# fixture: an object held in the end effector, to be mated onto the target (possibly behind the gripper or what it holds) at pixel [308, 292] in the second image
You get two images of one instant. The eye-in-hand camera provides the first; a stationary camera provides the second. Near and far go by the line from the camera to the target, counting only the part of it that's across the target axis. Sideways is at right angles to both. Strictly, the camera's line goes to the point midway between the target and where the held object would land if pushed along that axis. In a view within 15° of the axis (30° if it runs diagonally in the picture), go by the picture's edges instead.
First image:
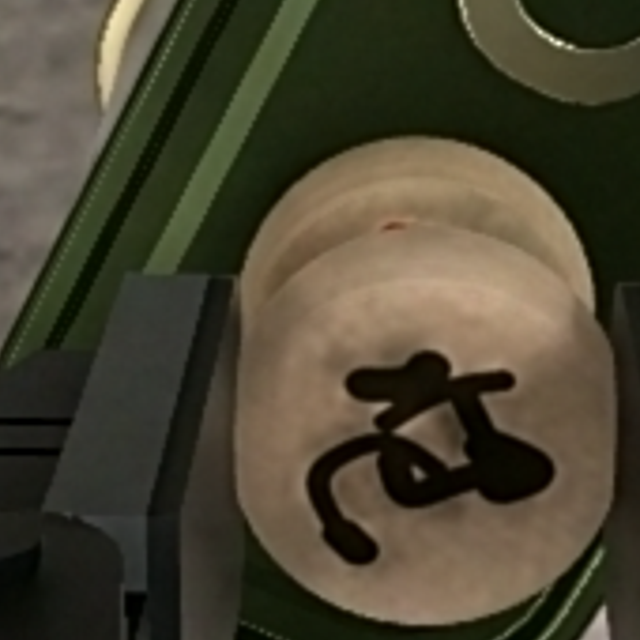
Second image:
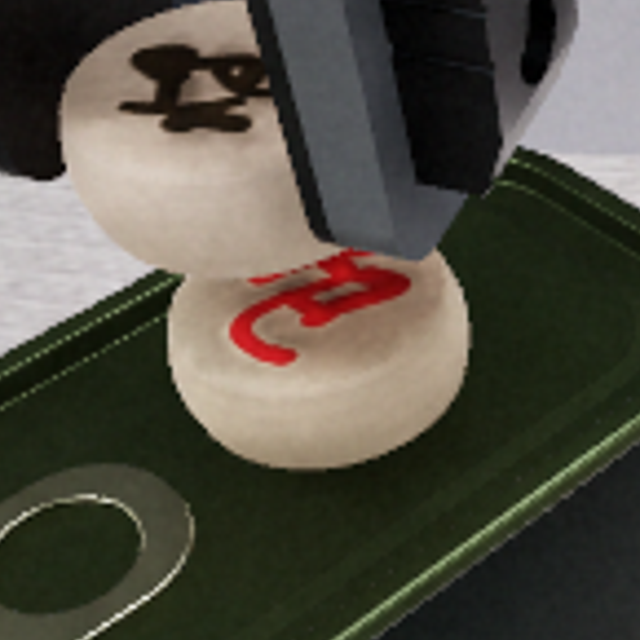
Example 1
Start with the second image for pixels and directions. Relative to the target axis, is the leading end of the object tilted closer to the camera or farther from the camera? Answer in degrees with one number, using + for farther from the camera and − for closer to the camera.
0.0

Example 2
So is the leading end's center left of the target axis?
Yes

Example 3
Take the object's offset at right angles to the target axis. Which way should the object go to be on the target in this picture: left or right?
right

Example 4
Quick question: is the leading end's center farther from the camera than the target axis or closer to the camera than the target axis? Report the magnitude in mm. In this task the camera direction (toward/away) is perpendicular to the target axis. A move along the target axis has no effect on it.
Closer, 1.5 mm

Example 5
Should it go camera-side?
No.
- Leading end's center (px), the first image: (425, 390)
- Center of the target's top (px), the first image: (417, 342)
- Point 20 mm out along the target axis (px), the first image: (424, 474)
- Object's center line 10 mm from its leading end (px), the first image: (425, 463)
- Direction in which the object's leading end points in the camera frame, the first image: [0.00, -0.39, 0.92]
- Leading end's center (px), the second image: (256, 188)
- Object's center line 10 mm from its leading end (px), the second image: (226, 76)
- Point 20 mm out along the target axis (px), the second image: (247, 89)
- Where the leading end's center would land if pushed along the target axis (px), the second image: (294, 308)
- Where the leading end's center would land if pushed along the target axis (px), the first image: (421, 314)
